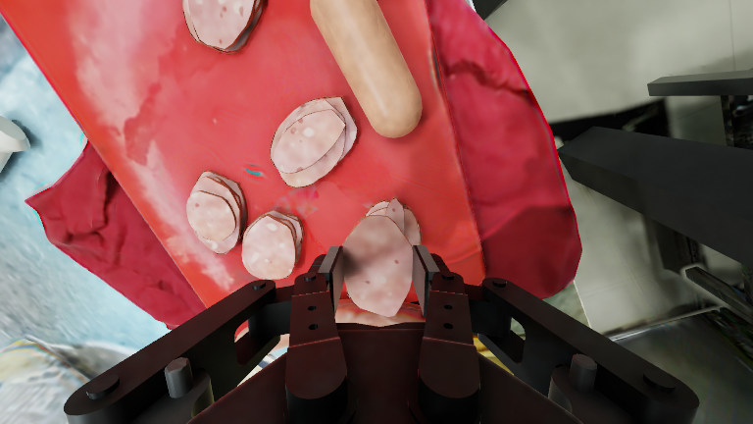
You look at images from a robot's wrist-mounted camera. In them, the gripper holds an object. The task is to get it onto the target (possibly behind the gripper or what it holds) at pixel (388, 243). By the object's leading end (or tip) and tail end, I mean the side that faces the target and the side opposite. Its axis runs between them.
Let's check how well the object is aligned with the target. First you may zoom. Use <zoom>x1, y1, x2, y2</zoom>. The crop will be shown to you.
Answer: <zoom>240, 130, 470, 360</zoom>
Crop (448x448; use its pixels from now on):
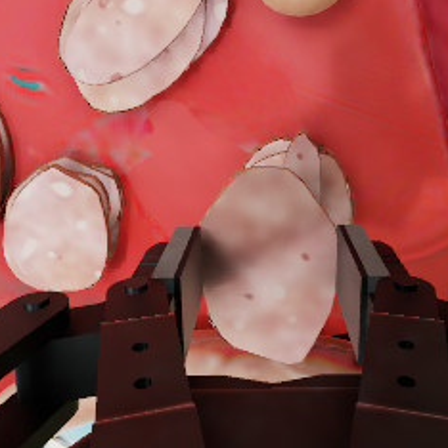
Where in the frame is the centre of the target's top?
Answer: [289, 221]
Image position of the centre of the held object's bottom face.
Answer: [268, 267]
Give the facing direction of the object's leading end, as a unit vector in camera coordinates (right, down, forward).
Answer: [-0.01, -0.27, 0.96]
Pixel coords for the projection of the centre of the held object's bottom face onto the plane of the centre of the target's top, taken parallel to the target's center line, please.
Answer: [280, 199]
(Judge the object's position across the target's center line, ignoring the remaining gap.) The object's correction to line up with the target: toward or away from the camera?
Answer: Away
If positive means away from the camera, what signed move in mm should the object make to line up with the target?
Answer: +9 mm
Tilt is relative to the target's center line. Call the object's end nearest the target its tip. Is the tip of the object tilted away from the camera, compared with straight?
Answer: Yes
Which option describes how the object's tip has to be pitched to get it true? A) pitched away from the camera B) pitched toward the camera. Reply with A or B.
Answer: B
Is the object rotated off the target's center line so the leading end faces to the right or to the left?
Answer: Left
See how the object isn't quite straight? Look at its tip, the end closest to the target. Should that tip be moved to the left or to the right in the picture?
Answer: Right
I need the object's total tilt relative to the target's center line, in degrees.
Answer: 10
